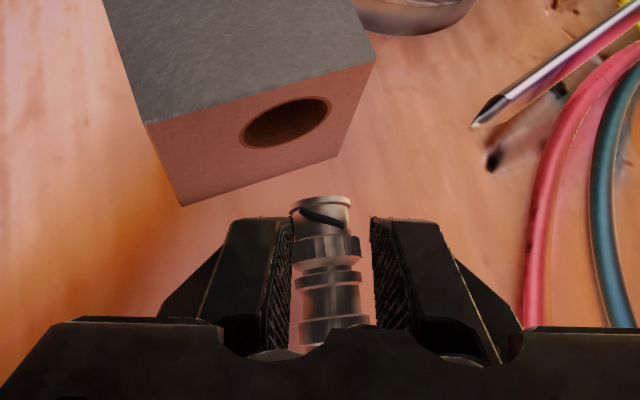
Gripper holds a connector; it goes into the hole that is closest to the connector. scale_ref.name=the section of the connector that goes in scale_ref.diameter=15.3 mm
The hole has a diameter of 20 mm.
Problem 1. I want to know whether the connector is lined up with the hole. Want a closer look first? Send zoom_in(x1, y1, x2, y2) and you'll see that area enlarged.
zoom_in(140, 10, 500, 370)
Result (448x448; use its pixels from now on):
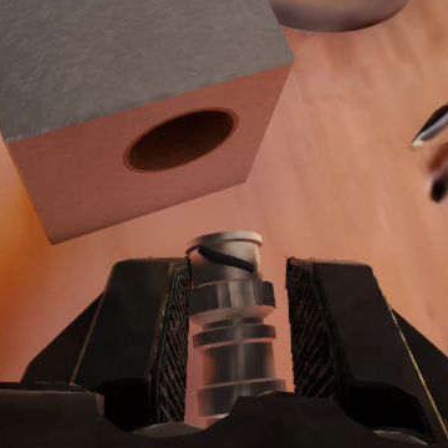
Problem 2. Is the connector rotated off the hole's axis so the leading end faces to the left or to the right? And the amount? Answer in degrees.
15.0° right
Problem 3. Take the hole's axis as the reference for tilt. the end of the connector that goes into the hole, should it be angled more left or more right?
left
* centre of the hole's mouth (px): (181,142)
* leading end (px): (223,242)
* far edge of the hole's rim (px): (189,161)
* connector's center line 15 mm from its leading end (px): (233,330)
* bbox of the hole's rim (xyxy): [127, 110, 234, 170]
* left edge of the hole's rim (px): (129,163)
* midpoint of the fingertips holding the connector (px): (230,270)
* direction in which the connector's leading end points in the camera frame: [-0.11, -0.96, 0.26]
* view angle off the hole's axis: 66.6°
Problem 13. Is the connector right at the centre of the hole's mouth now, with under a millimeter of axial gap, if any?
no
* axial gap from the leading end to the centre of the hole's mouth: 19.9 mm
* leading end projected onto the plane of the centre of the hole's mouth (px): (181,140)
